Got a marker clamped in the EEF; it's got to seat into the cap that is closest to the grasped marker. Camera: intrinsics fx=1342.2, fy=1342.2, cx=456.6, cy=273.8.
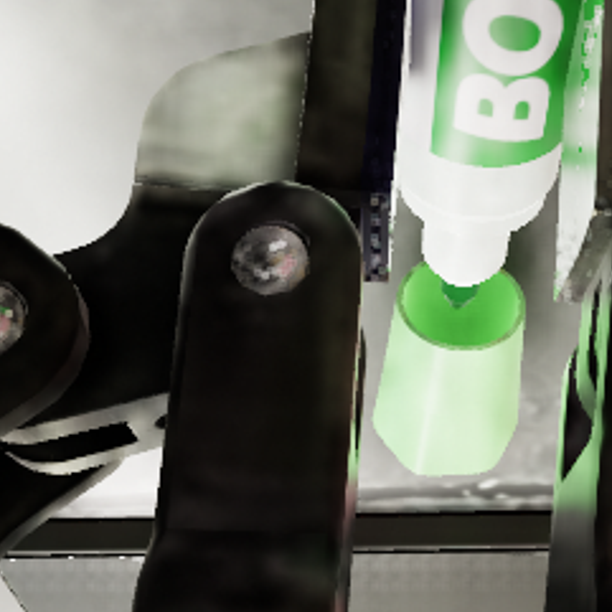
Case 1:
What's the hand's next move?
It's lined up and straight, so guide it straight in.
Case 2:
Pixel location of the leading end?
(457, 304)
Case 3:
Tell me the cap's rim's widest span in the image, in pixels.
117
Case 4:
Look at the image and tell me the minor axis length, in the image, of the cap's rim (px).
87
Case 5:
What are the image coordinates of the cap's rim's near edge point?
(455, 346)
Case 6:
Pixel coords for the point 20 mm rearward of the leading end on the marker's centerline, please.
(473, 178)
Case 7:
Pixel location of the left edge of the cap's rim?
(402, 293)
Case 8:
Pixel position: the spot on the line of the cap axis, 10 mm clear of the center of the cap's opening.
(469, 242)
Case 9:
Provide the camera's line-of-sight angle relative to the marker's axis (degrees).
41
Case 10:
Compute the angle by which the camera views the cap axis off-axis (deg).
42
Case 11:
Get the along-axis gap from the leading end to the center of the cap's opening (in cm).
0.16
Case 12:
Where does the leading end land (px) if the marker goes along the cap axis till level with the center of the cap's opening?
(456, 313)
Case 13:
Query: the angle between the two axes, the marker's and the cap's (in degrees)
0
